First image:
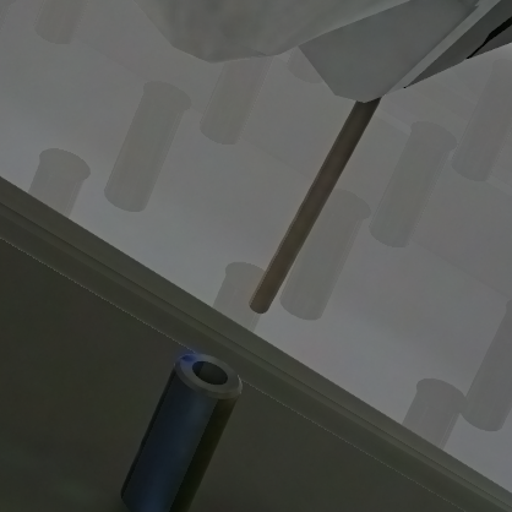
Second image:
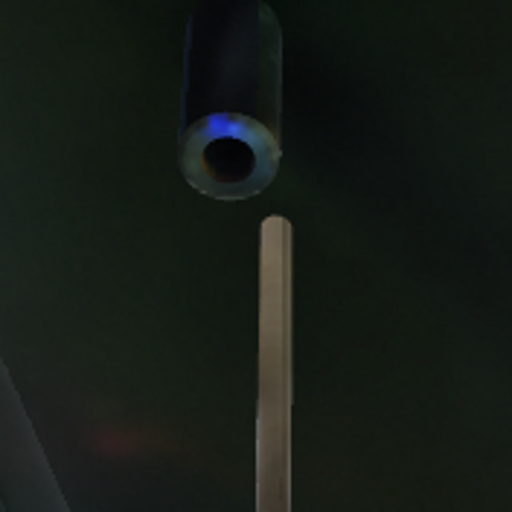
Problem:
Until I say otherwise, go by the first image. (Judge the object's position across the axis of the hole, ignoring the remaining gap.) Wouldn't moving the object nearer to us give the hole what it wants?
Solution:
Yes

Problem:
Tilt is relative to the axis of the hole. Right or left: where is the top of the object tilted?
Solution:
right

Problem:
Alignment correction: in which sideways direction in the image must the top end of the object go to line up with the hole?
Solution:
Left

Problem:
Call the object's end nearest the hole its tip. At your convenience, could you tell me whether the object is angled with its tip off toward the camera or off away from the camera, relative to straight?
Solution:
Away

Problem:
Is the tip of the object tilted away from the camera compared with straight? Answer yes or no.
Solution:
yes

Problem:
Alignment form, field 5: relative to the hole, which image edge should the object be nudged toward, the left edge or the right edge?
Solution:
Left edge
